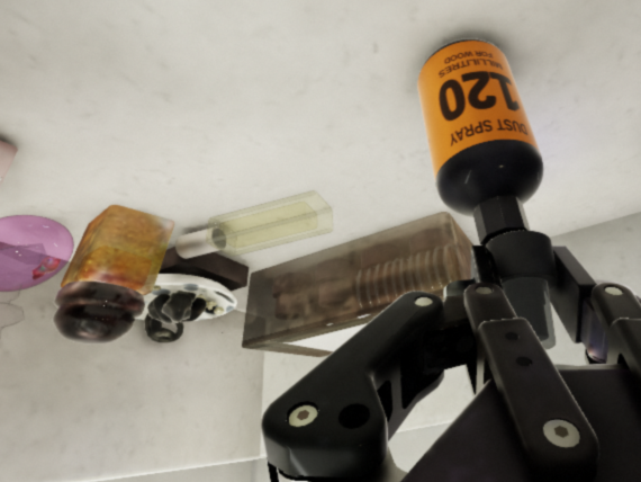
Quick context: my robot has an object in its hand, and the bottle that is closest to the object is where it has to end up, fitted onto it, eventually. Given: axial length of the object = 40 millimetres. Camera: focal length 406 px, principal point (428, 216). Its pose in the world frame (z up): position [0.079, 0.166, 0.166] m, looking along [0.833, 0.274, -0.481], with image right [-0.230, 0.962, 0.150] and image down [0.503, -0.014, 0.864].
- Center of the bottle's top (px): (505, 238)
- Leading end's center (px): (517, 244)
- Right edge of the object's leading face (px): (550, 239)
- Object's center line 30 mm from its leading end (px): (528, 319)
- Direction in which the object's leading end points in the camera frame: [-0.02, -0.87, 0.50]
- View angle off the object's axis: 65.0°
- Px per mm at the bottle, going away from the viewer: 1.0
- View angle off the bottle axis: 66.6°
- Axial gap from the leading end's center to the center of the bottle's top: 3 mm
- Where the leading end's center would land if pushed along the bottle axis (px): (515, 237)
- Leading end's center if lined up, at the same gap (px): (507, 245)

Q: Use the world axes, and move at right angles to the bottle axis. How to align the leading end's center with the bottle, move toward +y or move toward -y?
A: -y

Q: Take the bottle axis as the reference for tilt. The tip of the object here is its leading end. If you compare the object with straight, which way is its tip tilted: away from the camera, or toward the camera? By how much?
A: Away from the camera, 2.9 degrees

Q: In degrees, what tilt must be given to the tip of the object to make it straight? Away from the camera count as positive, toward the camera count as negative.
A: -2.9°

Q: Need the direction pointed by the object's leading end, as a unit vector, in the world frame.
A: [-0.02, 0.13, -0.99]

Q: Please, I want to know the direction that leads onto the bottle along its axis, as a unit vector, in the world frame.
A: [0.00, 0.00, -1.00]

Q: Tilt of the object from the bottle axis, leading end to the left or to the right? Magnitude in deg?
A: Right, 6.9°

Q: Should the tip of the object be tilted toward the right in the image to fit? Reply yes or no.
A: no

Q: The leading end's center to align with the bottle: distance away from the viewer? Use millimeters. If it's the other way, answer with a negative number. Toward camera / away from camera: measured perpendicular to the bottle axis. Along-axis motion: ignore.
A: -2

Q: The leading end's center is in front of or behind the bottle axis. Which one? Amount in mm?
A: Behind, 2 mm

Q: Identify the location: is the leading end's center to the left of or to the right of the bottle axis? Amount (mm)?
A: Right, 4 mm

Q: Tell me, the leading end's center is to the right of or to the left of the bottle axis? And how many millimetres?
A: Right, 4 mm
